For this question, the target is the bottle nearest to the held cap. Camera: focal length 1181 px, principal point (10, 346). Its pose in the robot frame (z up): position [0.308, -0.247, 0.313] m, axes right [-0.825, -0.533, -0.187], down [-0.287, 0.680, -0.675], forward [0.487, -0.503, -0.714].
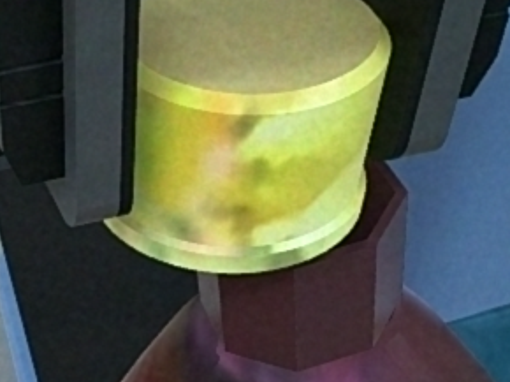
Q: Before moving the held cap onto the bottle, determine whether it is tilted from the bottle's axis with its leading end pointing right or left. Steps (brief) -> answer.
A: Leading end at (225, 191)
20 mm back along its center line: (241, 48)
If it were straight, that would be at (215, 55)
The difference has a component of 26.7 px right
At about 8.98 px/mm, that's 26.7 / 8.98 = 3.0 mm
Its upper end leans asin(3.0 / 20) = 9° that way, so its leading end points left
=> Left
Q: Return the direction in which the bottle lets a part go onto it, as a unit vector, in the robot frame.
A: [0.00, 0.00, -1.00]
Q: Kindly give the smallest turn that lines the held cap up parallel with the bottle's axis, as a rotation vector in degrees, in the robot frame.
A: [-7, 6, 0]
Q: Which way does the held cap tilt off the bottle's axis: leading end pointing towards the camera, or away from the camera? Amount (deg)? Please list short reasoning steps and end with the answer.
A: Leading end at (225, 191)
20 mm back along its center line: (241, 48)
If it were straight, that would be at (215, 55)
The difference has a component of 6.2 px away from the camera
At about 5.03 px/mm, that's 6.2 / 5.03 = 1.2 mm
Its upper end leans asin(1.2 / 20) = 3° that way, so its leading end points towards the camera
=> Towards, 3°
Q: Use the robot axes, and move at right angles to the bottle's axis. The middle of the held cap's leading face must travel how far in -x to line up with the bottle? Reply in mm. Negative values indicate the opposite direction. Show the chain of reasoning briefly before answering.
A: Move right ≈ 8.7 mm, along [-0.90, -0.44, 0.00]
Move away from the camera ≈ 5.9 mm, along [0.44, -0.90, 0.00]
x: 8.7 × -0.9 + 5.9 × 0.44 = -5.2 mm
=> 5.2
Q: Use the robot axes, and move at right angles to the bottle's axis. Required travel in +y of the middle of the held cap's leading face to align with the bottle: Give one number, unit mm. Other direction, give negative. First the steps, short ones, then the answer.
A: Move right ≈ 8.7 mm, along [-0.90, -0.44, 0.00]
Move away from the camera ≈ 5.9 mm, along [0.44, -0.90, 0.00]
y: 8.7 × -0.44 + 5.9 × -0.9 = -9.1 mm
=> -9.1
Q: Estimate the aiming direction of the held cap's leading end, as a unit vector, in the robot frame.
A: [0.11, 0.12, -0.99]
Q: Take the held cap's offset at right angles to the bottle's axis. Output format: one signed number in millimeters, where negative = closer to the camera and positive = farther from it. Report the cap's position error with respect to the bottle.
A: -5.9
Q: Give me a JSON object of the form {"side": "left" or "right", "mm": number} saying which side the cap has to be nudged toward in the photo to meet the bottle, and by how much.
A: {"side": "right", "mm": 8.7}
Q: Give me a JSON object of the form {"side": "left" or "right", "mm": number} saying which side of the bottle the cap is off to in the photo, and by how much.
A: {"side": "left", "mm": 8.7}
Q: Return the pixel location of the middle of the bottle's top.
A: (295, 194)
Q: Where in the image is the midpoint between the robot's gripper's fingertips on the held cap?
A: (230, 104)
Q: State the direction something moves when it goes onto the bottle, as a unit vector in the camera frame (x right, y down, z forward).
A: [0.19, 0.67, 0.71]
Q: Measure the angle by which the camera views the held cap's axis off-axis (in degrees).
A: 54°
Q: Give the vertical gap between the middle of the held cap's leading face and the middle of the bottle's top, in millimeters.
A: 6.4 mm
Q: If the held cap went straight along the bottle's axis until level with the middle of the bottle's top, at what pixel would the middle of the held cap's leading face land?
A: (228, 229)
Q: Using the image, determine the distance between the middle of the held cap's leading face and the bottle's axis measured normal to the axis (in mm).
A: 10.6 mm
